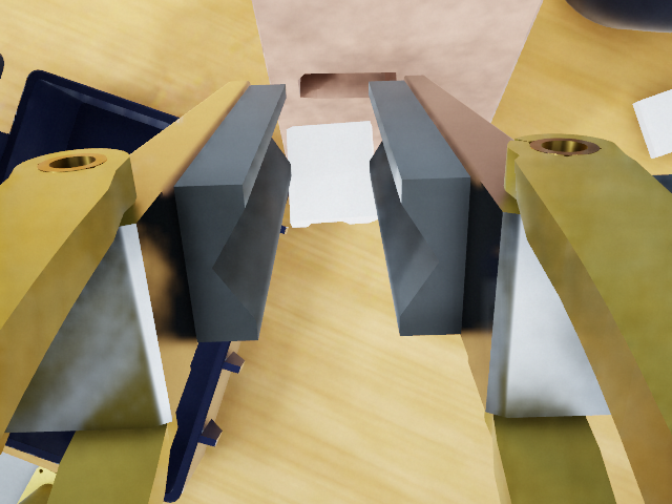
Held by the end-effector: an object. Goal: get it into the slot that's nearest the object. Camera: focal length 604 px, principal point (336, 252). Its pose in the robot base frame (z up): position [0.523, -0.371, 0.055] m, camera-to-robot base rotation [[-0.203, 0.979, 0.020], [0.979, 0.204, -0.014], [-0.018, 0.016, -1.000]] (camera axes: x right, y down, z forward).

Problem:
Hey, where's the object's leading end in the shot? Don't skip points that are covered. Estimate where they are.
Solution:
(329, 129)

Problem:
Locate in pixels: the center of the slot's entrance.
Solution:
(347, 86)

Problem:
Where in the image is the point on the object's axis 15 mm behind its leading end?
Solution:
(333, 191)

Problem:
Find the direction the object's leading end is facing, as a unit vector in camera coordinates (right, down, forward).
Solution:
[-0.06, -0.98, 0.20]

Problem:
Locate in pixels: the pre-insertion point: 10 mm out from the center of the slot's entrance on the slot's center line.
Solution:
(348, 121)

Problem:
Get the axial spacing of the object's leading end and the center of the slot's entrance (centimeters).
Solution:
1.52

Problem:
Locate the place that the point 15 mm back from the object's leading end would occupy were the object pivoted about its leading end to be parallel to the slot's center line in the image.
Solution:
(329, 189)

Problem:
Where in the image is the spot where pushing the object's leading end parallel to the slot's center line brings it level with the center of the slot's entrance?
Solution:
(329, 72)

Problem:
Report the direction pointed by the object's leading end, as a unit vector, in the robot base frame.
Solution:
[-0.94, -0.26, -0.21]

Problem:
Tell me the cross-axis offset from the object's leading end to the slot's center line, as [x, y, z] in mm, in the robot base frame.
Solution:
[0.9, 4.6, -5.4]

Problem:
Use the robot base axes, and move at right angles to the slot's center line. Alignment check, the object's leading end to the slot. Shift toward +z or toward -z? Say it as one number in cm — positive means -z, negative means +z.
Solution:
+0.54

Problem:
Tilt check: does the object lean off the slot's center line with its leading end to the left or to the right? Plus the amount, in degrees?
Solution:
3 degrees left

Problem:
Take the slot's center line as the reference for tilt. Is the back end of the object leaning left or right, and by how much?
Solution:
Right, 3°

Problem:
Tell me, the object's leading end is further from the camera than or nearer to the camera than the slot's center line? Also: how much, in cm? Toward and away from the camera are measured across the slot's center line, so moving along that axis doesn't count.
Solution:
0.56 cm nearer

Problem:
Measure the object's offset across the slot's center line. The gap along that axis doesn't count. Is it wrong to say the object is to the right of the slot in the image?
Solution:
Yes

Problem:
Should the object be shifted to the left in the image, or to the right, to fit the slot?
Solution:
It should be shifted to the right.

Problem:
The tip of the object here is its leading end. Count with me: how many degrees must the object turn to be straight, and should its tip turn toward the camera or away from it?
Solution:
7 degrees, away from the camera.

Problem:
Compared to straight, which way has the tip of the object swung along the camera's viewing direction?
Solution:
Toward the camera
